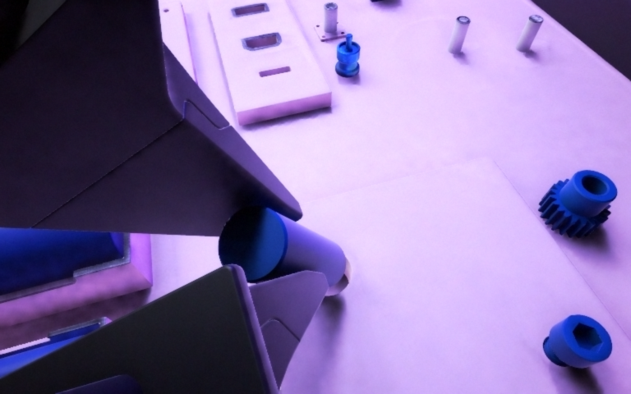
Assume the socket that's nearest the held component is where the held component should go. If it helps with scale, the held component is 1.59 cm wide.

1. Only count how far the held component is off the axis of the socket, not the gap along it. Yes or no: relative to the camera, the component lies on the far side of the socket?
No
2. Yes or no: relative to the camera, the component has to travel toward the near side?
No
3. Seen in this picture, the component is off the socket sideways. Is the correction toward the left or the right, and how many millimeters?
Toward the right, 1 mm
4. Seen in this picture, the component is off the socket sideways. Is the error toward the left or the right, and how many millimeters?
Toward the left, 1 mm
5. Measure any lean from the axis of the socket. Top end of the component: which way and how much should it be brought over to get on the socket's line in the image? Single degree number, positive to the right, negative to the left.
16.9°
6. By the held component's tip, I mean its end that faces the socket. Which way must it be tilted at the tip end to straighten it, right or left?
left
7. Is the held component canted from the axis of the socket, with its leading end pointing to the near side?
No
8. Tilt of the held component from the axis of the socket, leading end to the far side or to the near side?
Far side
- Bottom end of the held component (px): (322, 263)
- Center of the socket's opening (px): (326, 271)
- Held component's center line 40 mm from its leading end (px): (270, 248)
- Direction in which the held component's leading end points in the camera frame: [0.31, 0.25, 0.92]
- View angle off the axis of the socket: 24.3°
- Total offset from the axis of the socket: 2 mm
